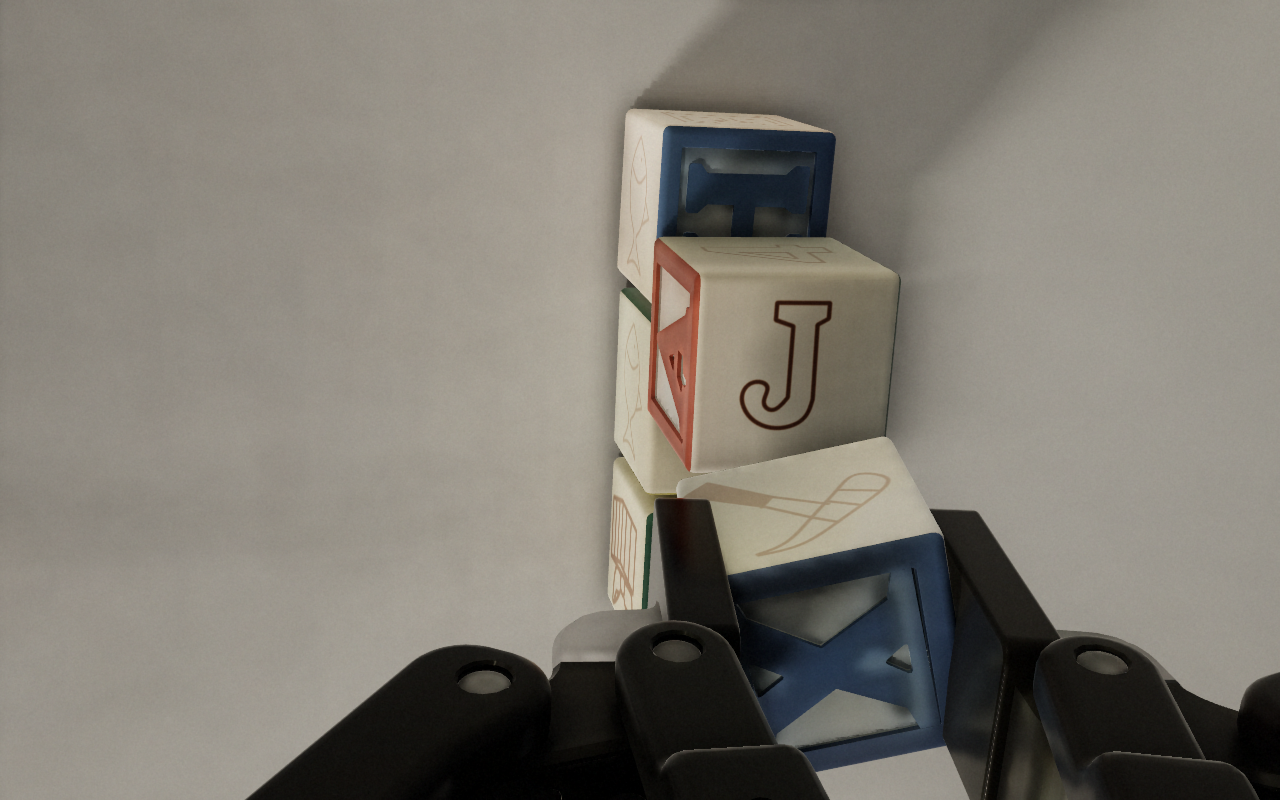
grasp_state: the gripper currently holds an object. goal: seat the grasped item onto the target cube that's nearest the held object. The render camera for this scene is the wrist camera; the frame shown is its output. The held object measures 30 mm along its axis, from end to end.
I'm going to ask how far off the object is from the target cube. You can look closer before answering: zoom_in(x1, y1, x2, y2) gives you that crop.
zoom_in(450, 220, 1010, 780)
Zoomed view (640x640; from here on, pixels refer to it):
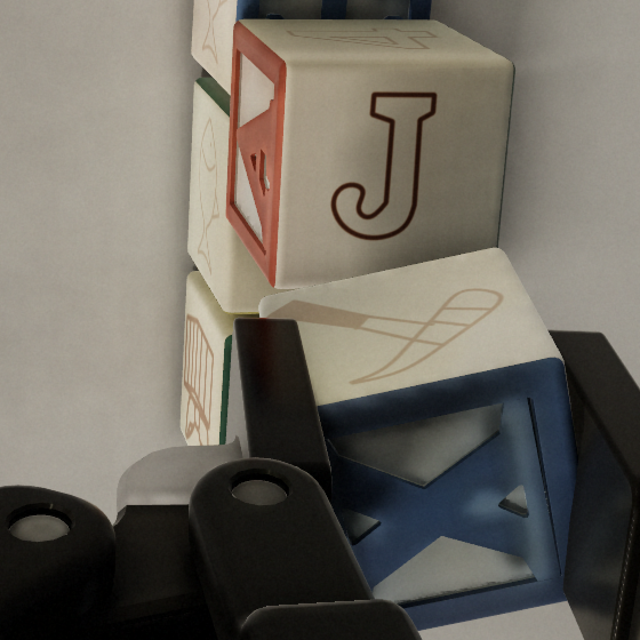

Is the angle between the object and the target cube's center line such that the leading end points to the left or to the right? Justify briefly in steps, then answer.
Leading end at (400, 376)
30 mm back along its center line: (443, 509)
If it were straight, that would be at (492, 492)
The difference has a component of 46.7 px to the left
At about 9.23 px/mm, that's 46.7 / 9.23 = 5.1 mm
Its back end leans asin(5.1 / 30) = 10° that way, so its leading end points to the right
So: right

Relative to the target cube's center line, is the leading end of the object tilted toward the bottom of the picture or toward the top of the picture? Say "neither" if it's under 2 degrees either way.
up

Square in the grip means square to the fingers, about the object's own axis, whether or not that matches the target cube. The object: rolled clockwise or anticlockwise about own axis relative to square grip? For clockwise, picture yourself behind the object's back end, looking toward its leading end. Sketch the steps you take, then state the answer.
Across its leading end, its midline runs from (280, 401) to (521, 350)
Square in the fingers, that would run from (277, 372) to (521, 379)
So it's rolled about 15° anticlockwise
So: anticlockwise

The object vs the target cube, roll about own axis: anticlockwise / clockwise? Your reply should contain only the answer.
anticlockwise

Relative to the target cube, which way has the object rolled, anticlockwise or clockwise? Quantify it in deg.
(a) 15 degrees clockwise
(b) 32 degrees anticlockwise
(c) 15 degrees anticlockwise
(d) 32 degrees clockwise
c

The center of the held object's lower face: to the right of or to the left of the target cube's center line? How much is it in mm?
left, 2.8 mm

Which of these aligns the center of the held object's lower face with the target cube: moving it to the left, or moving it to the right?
right

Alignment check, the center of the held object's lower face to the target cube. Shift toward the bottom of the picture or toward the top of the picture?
down

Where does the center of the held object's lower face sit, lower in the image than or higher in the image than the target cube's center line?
higher

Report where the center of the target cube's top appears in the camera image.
(321, 266)

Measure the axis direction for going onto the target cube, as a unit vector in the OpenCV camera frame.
[-0.20, -0.29, 0.93]

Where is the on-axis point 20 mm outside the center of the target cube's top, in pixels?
(360, 314)

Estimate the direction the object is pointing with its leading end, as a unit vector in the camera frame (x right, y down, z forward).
[-0.04, -0.35, 0.94]

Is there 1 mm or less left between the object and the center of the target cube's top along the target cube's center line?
no

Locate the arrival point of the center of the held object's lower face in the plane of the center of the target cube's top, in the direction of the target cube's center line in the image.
(304, 255)
